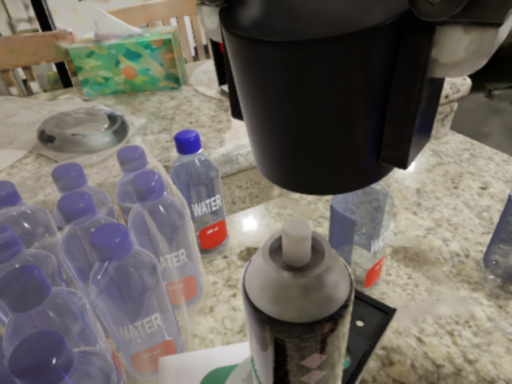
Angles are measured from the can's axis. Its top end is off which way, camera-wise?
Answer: Toward the camera.
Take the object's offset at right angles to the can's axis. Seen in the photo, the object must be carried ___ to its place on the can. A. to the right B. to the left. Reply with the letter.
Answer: B
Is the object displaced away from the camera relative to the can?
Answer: Yes
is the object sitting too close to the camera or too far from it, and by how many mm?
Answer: too far from the camera, 3.5 mm
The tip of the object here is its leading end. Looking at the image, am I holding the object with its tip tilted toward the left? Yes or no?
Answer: No
